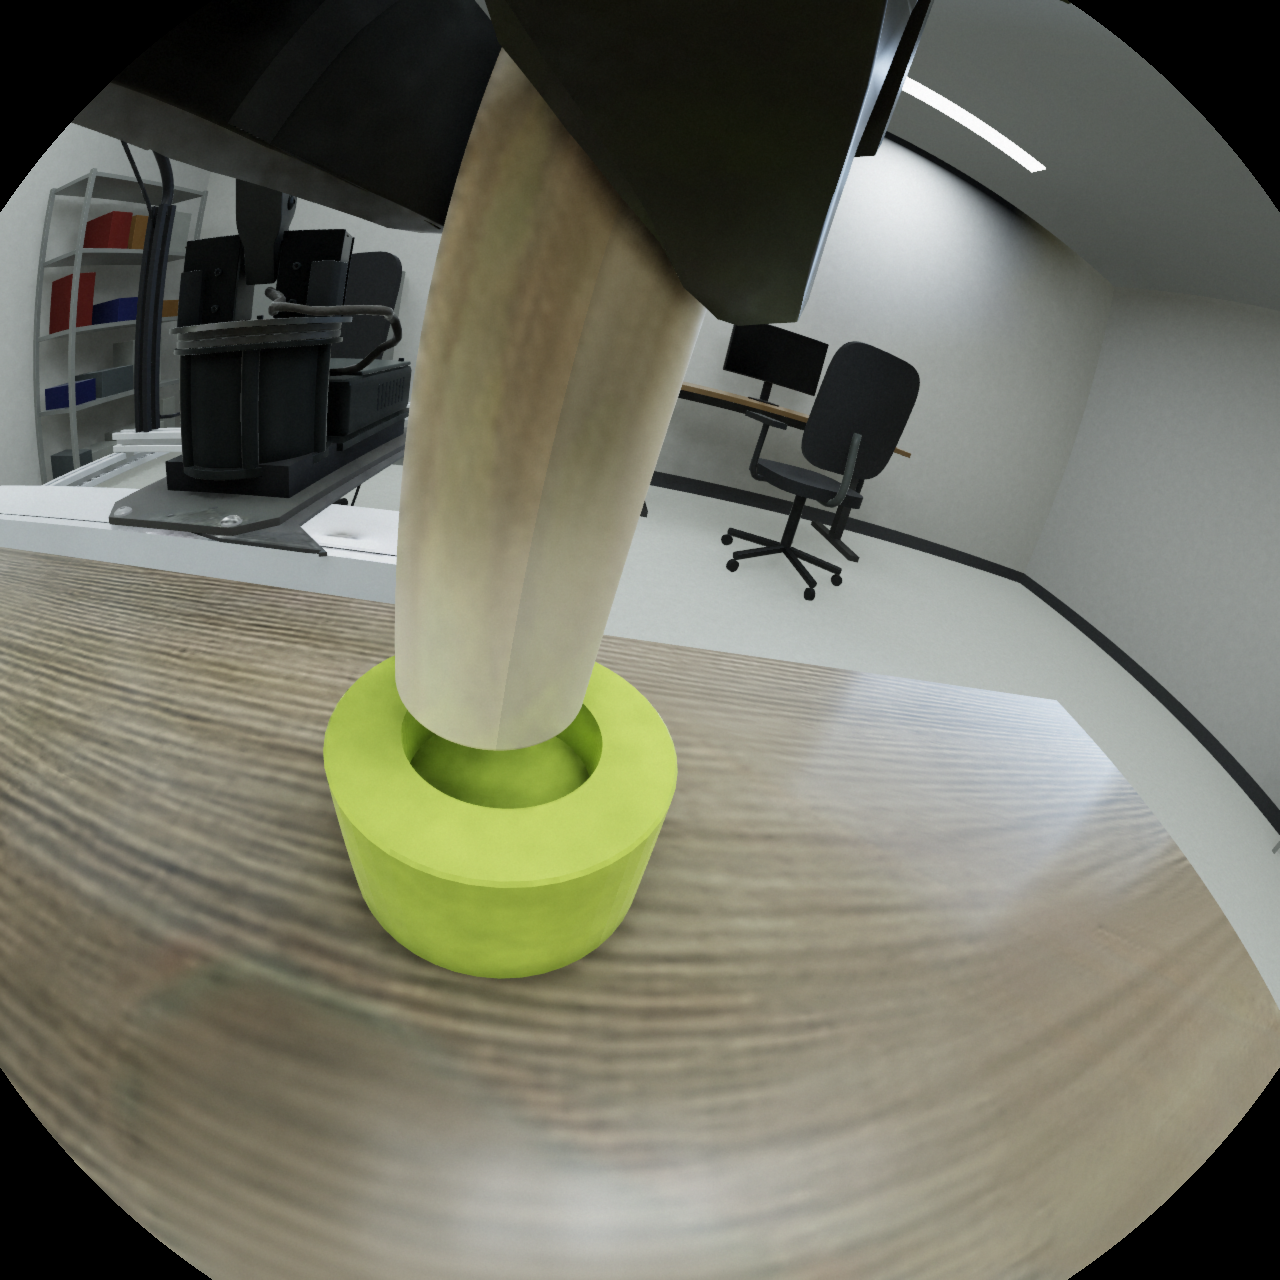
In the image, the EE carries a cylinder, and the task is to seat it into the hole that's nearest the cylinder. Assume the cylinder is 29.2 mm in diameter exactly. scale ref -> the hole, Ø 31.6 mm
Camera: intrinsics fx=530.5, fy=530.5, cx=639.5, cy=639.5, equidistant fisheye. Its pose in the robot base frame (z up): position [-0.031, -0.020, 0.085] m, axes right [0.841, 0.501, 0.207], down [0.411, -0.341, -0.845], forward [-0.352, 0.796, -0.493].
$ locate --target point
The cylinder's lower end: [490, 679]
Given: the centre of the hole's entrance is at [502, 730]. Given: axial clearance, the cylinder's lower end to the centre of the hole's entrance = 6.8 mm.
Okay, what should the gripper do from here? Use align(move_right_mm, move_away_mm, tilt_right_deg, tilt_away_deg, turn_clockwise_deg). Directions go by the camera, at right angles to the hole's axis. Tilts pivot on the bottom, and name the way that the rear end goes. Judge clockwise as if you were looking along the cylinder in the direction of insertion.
align(2.3, -3.9, -3, 6, 0)
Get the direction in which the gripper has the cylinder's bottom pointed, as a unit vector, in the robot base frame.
[-0.11, 0.04, -0.99]
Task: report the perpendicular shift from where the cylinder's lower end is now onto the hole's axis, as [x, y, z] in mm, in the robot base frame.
[4.3, -1.4, 0.0]
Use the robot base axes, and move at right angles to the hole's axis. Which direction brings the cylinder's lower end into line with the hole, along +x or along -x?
+x
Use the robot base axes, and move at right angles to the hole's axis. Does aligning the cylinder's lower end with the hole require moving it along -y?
yes
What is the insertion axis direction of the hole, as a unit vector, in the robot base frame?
[0.00, 0.00, -1.00]
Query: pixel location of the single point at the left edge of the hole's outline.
[402, 722]
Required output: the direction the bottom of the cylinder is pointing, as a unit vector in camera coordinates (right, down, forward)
[-0.28, 0.78, 0.56]
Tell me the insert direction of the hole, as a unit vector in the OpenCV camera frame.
[-0.21, 0.85, 0.49]
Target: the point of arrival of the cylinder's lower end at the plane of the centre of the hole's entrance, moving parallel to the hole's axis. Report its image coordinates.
[488, 713]
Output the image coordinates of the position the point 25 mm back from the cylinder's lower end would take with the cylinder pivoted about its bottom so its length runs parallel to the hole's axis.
[504, 523]
